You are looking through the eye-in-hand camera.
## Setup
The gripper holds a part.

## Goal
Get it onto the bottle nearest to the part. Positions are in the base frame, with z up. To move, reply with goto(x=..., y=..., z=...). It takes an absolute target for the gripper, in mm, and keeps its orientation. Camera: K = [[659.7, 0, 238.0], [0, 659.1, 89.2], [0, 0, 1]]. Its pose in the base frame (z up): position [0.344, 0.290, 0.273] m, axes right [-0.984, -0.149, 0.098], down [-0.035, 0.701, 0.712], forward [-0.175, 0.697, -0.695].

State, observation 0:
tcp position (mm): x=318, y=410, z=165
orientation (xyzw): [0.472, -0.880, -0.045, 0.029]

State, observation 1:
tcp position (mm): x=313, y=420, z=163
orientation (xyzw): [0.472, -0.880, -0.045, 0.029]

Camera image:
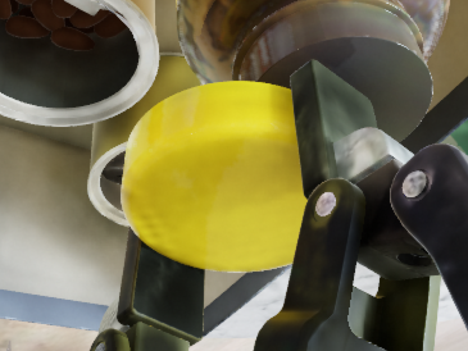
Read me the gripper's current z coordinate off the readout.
163

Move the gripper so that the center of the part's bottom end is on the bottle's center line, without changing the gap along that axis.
goto(x=287, y=410, z=163)

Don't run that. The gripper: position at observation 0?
x=318, y=410, z=165
